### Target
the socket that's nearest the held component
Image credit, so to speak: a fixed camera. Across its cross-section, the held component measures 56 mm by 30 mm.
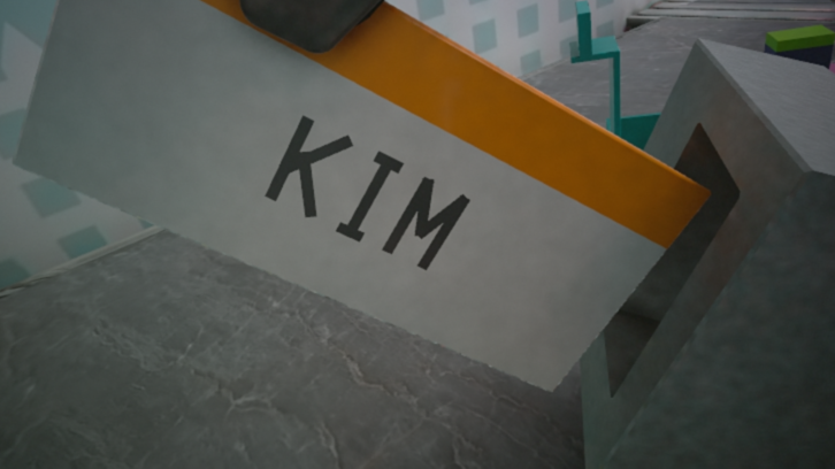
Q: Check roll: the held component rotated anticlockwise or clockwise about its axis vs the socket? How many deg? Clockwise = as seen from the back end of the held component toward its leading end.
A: Anticlockwise, 15°
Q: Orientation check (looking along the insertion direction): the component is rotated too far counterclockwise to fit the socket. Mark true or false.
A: True
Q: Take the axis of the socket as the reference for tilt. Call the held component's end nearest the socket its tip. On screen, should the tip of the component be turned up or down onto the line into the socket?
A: up
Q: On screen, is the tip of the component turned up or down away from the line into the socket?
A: down
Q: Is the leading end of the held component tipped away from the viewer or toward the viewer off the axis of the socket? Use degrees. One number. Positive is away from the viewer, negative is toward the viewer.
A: 19
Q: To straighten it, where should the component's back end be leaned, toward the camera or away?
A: It should be leaned away from the camera.
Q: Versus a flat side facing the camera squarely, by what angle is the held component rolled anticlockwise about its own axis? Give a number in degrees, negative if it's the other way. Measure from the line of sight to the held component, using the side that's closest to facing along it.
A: -15
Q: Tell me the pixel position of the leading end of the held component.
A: [599, 269]
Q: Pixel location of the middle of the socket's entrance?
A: [653, 264]
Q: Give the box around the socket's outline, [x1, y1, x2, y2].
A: [600, 120, 741, 400]
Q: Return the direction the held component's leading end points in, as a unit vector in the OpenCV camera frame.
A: [0.88, 0.42, 0.23]
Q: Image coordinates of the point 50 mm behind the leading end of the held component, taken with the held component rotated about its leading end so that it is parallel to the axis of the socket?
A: [399, 214]
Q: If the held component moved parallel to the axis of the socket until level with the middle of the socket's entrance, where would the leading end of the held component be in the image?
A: [648, 282]
